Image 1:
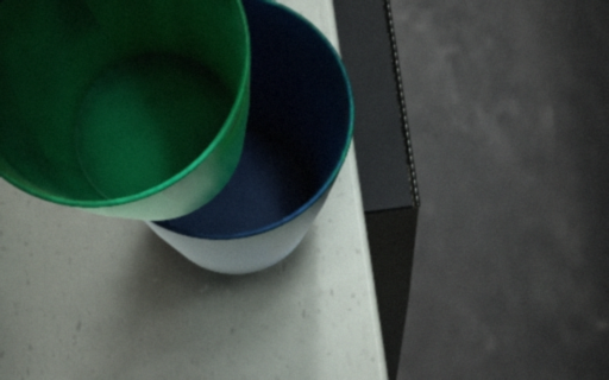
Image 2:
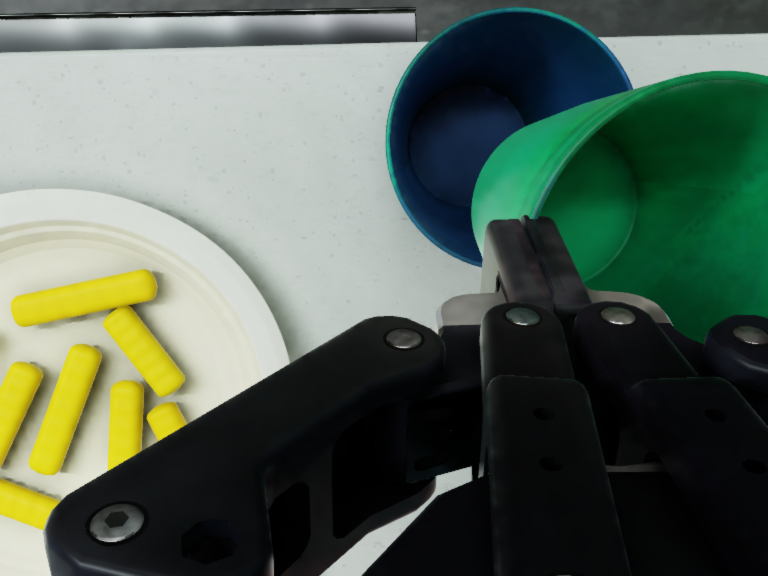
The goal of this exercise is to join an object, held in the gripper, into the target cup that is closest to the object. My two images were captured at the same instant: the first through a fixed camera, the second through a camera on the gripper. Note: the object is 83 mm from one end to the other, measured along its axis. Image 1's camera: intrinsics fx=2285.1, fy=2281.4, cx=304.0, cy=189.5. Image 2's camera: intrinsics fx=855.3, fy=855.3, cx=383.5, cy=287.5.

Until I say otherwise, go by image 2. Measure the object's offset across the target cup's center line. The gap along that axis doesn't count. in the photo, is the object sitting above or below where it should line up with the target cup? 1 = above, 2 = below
2

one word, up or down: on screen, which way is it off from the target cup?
down

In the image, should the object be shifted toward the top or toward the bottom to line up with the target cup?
Toward the top

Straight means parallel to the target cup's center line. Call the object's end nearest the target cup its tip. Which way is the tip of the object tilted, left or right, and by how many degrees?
Left, 5 degrees

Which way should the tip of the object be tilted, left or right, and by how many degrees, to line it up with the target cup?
Right, 5 degrees

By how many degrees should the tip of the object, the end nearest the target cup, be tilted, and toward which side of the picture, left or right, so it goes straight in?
5° to the right

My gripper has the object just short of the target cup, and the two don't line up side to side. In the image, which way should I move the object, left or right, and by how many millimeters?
Left, 9 mm

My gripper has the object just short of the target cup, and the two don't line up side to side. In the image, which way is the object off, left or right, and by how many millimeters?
Right, 9 mm

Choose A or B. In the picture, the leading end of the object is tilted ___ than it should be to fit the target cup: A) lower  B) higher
B

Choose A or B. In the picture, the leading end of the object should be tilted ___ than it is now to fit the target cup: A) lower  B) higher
A

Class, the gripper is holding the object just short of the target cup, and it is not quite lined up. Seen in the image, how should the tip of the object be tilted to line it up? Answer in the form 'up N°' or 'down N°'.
down 6°
